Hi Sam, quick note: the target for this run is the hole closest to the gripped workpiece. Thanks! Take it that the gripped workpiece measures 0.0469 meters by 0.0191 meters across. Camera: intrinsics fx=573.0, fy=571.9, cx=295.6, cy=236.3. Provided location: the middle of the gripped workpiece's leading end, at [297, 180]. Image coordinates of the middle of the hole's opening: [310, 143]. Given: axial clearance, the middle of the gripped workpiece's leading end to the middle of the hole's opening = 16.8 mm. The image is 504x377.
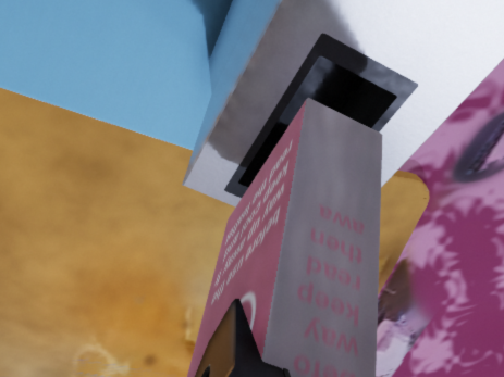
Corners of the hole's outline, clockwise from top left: [319, 55], [398, 96], [303, 211], [237, 182]
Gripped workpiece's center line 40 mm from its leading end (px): [275, 318]
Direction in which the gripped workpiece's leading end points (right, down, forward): [0.12, -0.76, 0.64]
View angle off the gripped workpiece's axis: 45 degrees
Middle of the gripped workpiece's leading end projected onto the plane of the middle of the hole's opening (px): [304, 136]
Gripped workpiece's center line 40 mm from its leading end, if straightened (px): [277, 319]
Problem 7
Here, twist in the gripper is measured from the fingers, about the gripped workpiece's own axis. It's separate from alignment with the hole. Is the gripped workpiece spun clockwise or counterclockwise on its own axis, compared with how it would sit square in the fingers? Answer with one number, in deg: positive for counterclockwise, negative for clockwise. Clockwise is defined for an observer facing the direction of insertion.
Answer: 1
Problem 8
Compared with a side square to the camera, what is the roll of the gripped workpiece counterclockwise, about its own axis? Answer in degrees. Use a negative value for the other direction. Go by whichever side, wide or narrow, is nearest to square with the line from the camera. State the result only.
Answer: -20
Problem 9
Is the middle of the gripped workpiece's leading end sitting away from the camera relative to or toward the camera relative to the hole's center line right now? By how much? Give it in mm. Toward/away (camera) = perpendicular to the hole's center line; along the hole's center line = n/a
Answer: Toward, 2.3 mm
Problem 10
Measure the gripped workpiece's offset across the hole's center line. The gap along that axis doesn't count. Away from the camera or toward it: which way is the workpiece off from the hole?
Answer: toward
